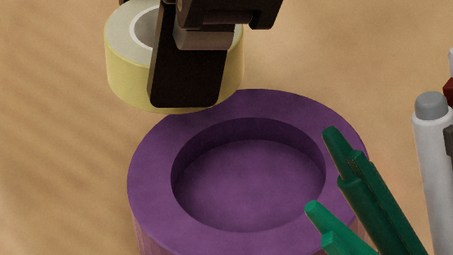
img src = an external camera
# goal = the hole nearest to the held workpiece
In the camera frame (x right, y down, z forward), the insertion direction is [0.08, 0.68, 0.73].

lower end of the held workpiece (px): (175, 73)
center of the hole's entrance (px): (248, 172)
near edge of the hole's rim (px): (256, 232)
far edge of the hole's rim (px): (240, 117)
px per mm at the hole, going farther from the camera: 2.3
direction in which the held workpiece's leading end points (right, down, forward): [0.02, 0.77, 0.64]
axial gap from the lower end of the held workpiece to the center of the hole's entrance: 21 mm
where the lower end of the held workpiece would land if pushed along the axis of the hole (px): (181, 117)
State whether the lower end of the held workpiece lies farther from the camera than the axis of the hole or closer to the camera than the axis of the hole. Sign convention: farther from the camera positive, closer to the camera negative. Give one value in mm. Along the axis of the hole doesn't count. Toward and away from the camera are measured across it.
29
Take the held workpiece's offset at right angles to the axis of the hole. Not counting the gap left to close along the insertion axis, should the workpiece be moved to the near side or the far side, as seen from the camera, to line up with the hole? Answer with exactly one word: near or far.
near
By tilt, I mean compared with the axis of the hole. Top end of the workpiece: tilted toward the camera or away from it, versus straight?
Away
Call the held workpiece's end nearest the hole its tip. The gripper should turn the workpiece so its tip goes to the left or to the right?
So the tip goes to the right.
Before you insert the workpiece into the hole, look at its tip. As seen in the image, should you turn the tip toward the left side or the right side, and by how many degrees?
The right side, 4 degrees
